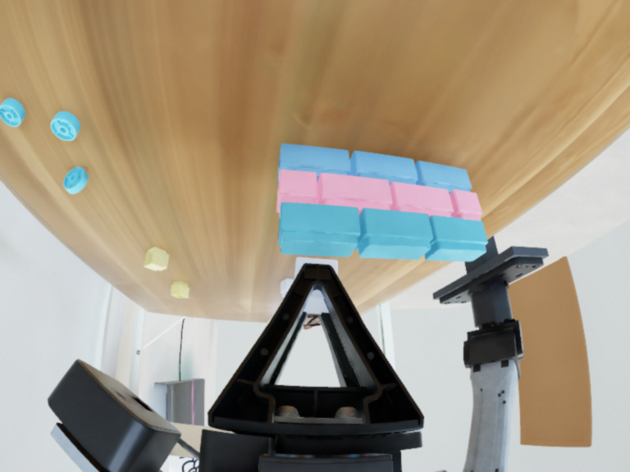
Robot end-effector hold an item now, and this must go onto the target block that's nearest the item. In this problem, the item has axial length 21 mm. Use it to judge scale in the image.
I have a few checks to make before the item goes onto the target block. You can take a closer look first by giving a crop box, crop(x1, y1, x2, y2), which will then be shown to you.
crop(240, 220, 390, 370)
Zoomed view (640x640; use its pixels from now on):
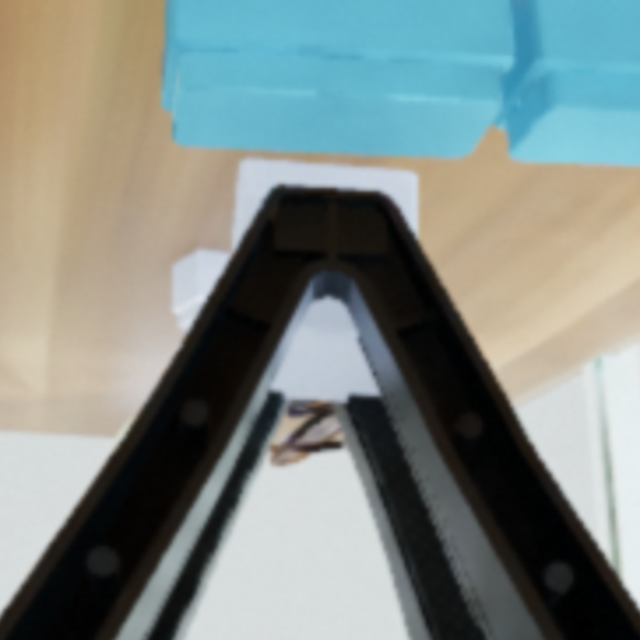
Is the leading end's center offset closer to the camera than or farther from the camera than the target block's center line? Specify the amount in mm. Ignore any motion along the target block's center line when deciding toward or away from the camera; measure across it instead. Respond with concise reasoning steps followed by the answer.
Leading end at [321, 212], target block at [333, 126]
Gap along the axis ≈ 9.2 mm
Pushed straight on, it lands at [320, 140]
Its miss has a component of 13.6 px farther from the camera
Scale that way ≈ 3.29 px/mm
Offset = 13.6 / 3.29 = 4.1 mm
Answer: farther, 4.1 mm
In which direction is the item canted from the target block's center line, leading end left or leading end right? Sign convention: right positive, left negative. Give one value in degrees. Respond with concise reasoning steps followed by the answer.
Leading end at [321, 212]
20 mm back along its center line: [315, 362]
If it were straight, that would be at [324, 376]
The difference has a component of 8.3 px left
At about 9.04 px/mm, that's 8.3 / 9.04 = 0.9 mm
Its back end leans asin(0.9 / 20) = 3° that way, so its leading end points right
Answer: 3
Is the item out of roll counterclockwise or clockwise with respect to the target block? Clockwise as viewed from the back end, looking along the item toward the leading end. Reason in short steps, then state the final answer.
Across its leading end, its midline runs from [236, 205] to [405, 218]
Matched to the target block, that would run from [236, 202] to [404, 221]
So it's rolled about 4° counterclockwise
Answer: counterclockwise
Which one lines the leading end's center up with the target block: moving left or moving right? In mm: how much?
right, 1.7 mm
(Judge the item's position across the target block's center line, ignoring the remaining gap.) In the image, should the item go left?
No
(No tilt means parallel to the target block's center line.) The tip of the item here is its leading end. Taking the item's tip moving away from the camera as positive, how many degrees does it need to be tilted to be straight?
-14°
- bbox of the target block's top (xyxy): [169, 87, 508, 160]
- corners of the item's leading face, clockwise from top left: [239, 156], [418, 169], [394, 261], [233, 249]
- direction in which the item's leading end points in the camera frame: [0.03, -0.76, 0.64]
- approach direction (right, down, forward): [-0.02, -0.90, 0.44]
